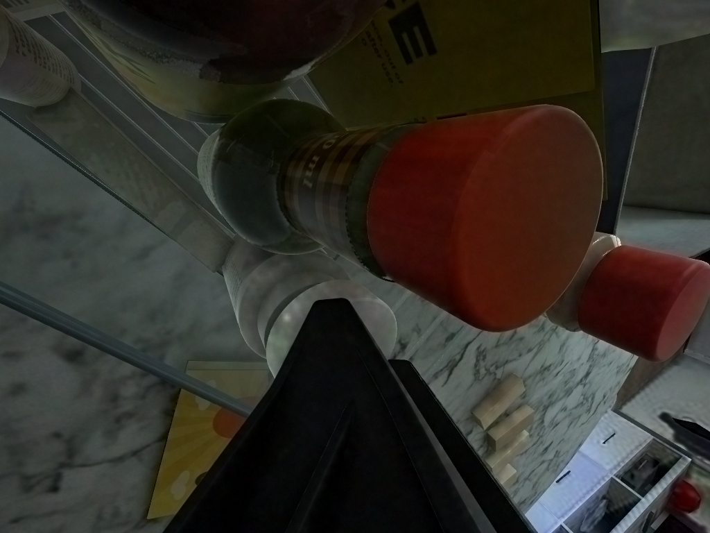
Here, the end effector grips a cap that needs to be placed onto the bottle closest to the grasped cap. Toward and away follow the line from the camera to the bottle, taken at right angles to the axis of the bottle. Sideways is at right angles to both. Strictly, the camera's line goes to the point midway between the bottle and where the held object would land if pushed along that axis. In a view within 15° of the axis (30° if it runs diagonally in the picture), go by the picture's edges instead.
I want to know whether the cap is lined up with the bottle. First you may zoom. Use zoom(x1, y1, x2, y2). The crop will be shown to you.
zoom(220, 250, 390, 420)
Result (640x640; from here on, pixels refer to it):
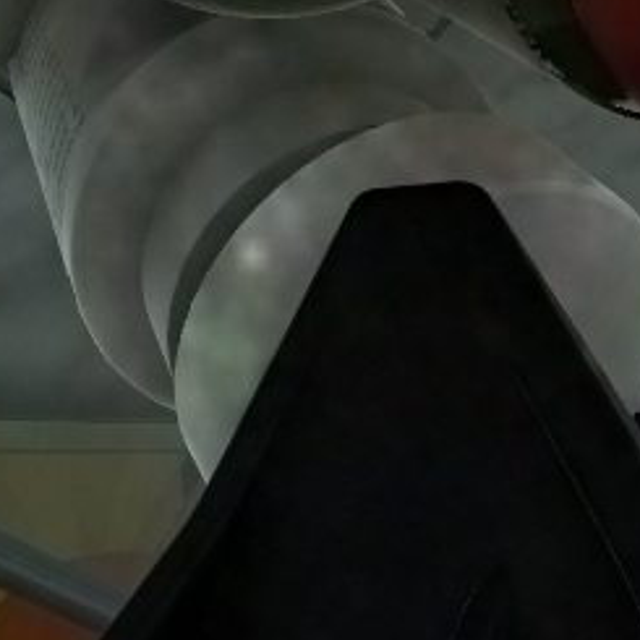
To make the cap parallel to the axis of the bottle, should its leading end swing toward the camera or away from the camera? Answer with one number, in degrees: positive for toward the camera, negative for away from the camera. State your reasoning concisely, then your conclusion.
Leading end at (398, 317)
10 mm back along its center line: (446, 377)
If it were straight, that would be at (437, 369)
The difference has a component of 12.9 px away from the camera
At about 8.14 px/mm, that's 12.9 / 8.14 = 1.6 mm
Its back end leans asin(1.6 / 10) = 9° that way, so its leading end points toward the camera
Final answer: -9
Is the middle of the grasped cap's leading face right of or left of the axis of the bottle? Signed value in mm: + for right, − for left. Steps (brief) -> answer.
Leading end at (398, 317), bottle at (365, 305)
Gap along the axis ≈ 5.0 mm
Pushed straight on, it lands at (381, 294)
Its miss has a component of 19.5 px right
Scale that way ≈ 9.75 px/mm
Offset = 19.5 / 9.75 = 2.0 mm
Final answer: 2.0
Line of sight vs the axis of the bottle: 36°
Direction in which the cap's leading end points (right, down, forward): [-0.53, -0.40, 0.75]
